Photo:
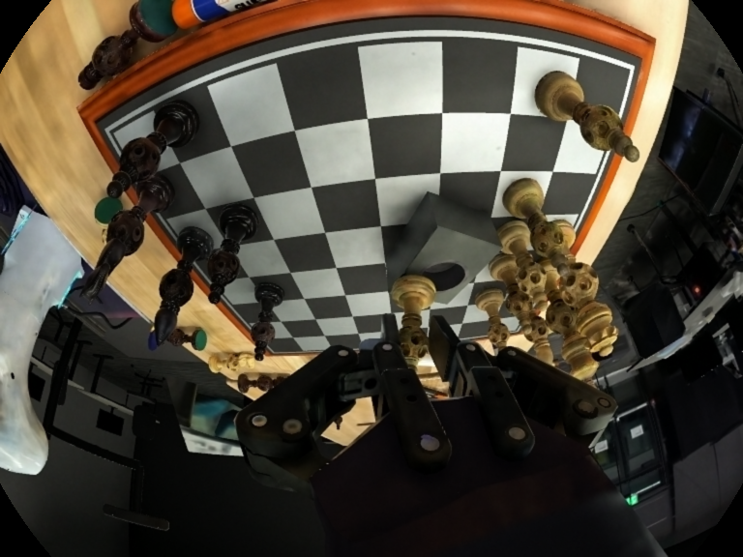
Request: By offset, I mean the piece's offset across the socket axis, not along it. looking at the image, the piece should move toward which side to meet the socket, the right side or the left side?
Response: the right side
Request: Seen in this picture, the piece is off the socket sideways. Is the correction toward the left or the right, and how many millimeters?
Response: Toward the right, 19.7 mm
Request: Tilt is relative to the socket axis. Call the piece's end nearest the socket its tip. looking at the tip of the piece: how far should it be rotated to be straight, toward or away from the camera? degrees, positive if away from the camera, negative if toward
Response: -4°
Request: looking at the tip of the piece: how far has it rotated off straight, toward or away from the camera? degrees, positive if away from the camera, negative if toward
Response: +4°
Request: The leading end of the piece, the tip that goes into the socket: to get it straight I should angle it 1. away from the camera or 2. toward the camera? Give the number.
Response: 2
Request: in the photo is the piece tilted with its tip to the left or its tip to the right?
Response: right
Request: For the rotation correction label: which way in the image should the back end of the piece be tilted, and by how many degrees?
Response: Right, 9°
